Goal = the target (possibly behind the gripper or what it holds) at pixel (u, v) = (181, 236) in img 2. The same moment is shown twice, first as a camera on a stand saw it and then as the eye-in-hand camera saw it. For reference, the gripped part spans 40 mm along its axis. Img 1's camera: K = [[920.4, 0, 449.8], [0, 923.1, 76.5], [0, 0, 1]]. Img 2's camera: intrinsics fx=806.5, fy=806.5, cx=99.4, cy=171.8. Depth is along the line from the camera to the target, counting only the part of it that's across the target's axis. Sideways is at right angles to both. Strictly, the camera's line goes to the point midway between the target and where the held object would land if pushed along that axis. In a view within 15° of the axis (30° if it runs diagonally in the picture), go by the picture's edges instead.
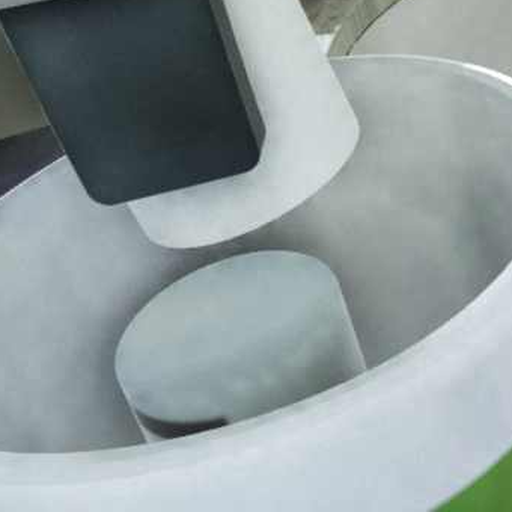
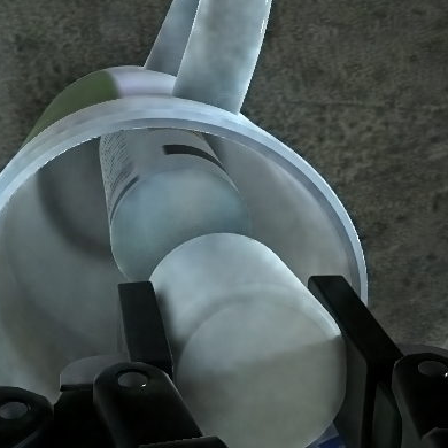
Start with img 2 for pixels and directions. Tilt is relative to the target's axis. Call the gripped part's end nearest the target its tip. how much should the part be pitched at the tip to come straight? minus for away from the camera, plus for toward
+8°

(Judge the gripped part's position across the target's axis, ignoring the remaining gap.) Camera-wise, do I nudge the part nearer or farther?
nearer

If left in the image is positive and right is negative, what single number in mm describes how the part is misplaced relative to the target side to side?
-3 mm

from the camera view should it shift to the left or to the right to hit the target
to the left
